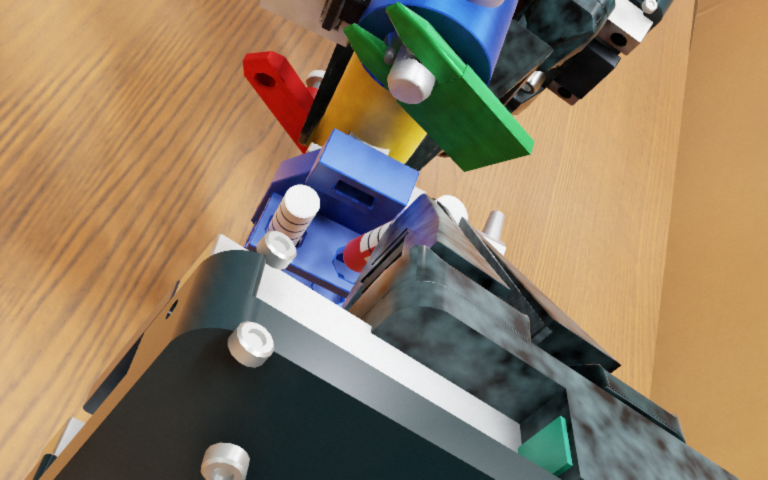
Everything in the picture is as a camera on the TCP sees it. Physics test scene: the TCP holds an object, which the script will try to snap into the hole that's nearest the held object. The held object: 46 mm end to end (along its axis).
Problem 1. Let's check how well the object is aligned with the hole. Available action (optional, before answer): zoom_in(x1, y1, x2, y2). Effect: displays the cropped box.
zoom_in(300, 200, 410, 310)
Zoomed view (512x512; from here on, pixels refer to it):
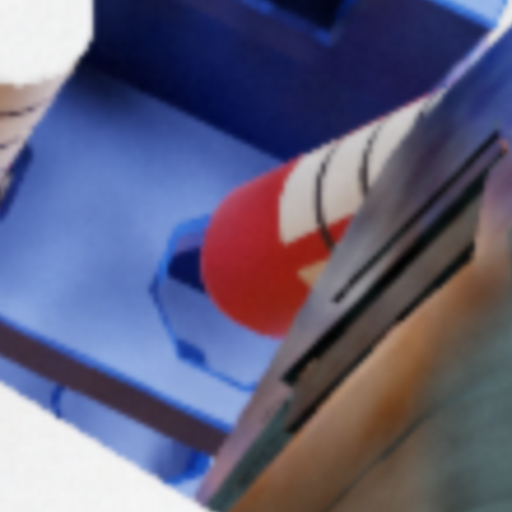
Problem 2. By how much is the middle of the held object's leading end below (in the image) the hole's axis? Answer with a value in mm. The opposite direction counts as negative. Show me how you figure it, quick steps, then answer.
Leading end at (253,269), hole at (244,297)
Gap along the axis ≈ 9.0 mm
Pushed straight in, it lands at (205,323)
Its miss has a component of 30.4 px toward the bottom of the picture
Scale that way ≈ 16.16 px/mm
Offset = 30.4 / 16.16 = 1.9 mm
Answer: +1.9
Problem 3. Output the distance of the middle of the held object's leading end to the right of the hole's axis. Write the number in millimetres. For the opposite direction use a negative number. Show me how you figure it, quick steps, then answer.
Leading end at (253,269), hole at (244,297)
Gap along the axis ≈ 9.0 mm
Pushed straight in, it lands at (205,323)
Its miss has a component of 38.6 px to the left
Scale that way ≈ 16.64 px/mm
Offset = 38.6 / 16.64 = 2.3 mm
Answer: -2.3
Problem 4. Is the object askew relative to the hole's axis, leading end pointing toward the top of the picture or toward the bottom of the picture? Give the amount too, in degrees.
7° up
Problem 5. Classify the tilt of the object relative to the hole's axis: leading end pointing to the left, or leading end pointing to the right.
left
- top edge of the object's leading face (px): (258,202)
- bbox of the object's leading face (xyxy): [190, 201, 315, 338]
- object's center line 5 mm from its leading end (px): (294,251)
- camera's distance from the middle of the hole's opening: 23.2 cm
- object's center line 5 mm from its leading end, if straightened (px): (280,238)
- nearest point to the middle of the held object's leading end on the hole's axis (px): (293,243)
